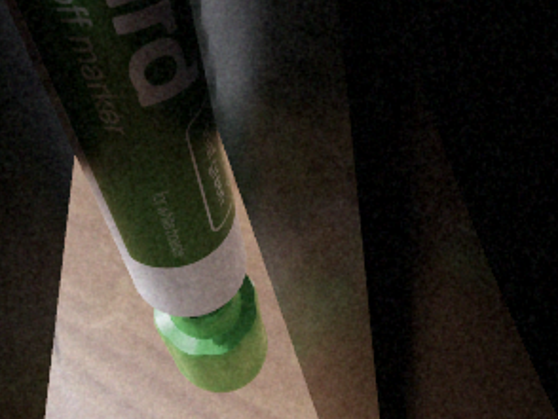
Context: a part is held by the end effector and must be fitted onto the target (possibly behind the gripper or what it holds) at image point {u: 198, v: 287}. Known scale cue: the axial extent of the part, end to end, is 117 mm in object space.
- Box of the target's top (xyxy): [163, 253, 234, 323]
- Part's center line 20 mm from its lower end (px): (162, 184)
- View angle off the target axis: 21°
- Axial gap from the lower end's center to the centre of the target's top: 4.6 mm
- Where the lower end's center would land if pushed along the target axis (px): (193, 275)
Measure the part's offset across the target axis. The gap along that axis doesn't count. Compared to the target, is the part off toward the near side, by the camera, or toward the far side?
Toward the far side, 2.1 mm.
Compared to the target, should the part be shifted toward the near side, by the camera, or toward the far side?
Toward the near side, 2.1 mm.
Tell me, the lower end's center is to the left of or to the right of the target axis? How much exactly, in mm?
0.1 mm left
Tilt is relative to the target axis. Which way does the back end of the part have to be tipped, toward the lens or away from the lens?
Toward the lens
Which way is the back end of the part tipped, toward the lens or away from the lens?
Away from the lens
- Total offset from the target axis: 2.1 mm
